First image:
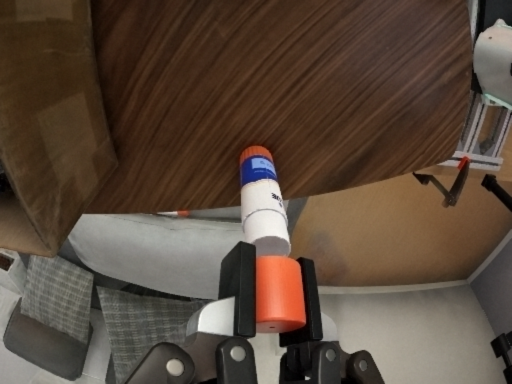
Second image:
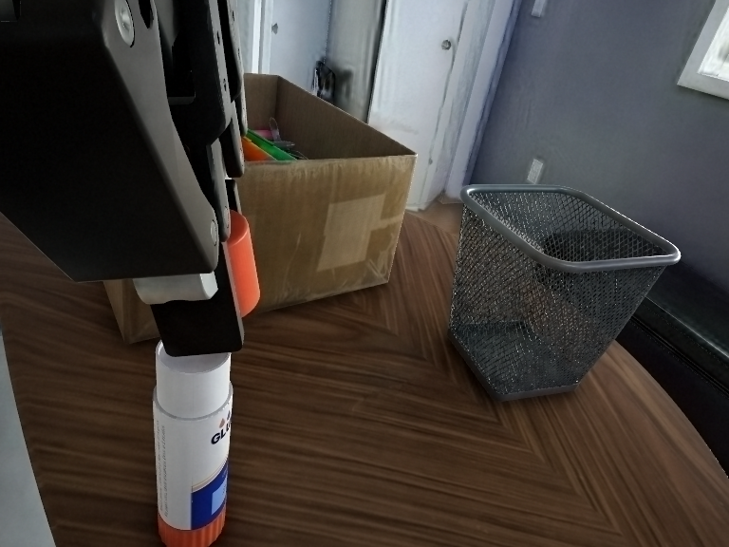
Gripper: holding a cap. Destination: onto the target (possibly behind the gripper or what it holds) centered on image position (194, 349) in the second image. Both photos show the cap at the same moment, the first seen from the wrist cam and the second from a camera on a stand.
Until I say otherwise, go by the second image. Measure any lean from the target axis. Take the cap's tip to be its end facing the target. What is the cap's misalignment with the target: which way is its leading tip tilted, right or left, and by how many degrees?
Right, 11 degrees

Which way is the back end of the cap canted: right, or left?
It's canted left.

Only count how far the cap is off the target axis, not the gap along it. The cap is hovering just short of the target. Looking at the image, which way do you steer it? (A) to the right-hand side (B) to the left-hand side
B

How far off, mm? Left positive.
-6.5 mm

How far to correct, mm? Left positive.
6.5 mm

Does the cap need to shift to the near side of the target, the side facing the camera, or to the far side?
near

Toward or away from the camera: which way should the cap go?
Toward the camera

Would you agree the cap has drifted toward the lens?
No

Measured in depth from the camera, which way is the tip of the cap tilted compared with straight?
Away from the camera

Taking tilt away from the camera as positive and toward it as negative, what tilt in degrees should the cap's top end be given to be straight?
+2°

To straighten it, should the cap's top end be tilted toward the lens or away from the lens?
Away from the lens, 2 degrees.
